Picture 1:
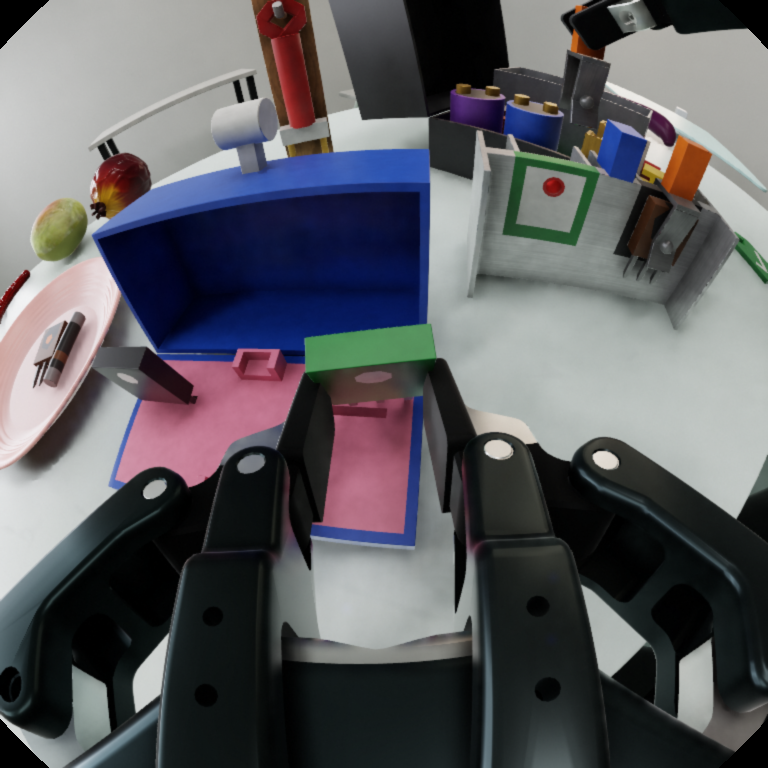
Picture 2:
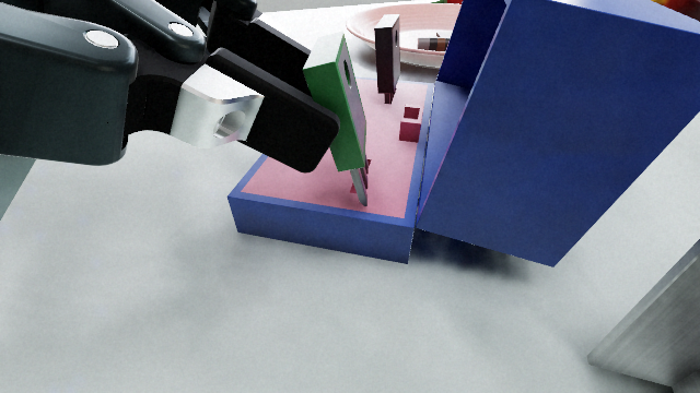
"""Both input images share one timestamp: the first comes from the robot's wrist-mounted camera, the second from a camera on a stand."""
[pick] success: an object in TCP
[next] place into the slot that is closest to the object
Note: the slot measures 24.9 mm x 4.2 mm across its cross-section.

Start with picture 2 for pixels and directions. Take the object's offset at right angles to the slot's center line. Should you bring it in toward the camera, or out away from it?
Out away from it

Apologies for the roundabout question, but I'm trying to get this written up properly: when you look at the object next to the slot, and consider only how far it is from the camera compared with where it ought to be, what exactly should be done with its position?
Move it farther from the camera

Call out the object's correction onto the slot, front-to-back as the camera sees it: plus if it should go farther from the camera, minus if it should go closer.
+10.5 mm

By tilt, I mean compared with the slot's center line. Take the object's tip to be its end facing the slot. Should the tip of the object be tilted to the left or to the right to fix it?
The tip should be tilted to the left.

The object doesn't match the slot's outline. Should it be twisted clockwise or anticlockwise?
clockwise

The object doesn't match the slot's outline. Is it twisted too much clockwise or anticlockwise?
anticlockwise

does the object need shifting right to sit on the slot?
no

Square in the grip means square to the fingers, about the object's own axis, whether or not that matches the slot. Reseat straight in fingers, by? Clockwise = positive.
+2°

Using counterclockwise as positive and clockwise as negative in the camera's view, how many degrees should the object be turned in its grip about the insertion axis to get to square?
-2°

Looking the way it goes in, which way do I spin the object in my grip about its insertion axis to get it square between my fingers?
Clockwise
